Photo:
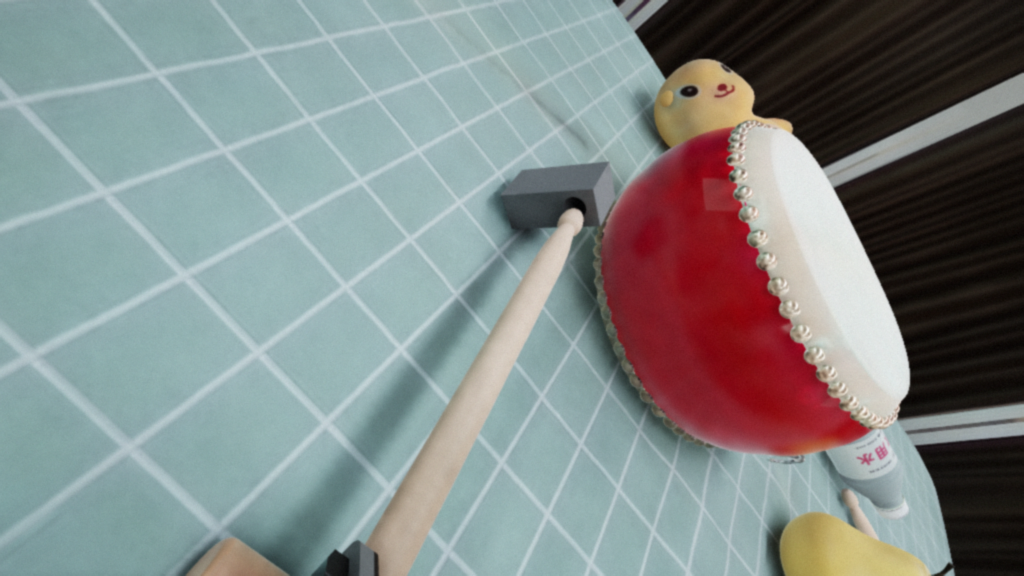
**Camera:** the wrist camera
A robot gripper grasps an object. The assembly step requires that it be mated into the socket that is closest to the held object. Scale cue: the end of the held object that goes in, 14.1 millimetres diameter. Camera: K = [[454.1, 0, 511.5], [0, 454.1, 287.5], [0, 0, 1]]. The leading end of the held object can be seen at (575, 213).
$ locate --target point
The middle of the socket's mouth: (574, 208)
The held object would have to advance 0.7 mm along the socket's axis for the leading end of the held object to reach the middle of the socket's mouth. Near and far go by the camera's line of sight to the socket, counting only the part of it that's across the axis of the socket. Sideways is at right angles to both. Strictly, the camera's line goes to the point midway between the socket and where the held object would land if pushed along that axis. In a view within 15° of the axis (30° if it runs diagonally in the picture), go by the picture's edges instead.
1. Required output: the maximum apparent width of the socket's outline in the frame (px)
24 px

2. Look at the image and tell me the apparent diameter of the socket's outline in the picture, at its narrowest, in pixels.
20 px

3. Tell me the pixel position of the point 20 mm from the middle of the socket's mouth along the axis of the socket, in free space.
(563, 225)

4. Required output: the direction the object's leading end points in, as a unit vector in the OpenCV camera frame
[0.38, -0.63, 0.68]

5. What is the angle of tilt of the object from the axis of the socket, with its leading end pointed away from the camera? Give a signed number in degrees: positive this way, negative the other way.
+1

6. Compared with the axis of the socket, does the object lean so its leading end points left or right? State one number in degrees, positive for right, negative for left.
-1

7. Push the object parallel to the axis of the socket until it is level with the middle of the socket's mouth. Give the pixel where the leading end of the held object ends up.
(576, 212)

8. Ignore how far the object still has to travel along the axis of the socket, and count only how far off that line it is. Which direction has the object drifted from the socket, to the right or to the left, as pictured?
It has drifted to the right.

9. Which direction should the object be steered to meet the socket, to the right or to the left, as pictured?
It should be steered to the left.

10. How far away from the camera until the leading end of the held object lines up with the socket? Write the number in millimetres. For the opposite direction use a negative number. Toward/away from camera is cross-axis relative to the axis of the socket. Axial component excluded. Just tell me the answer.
-2.3
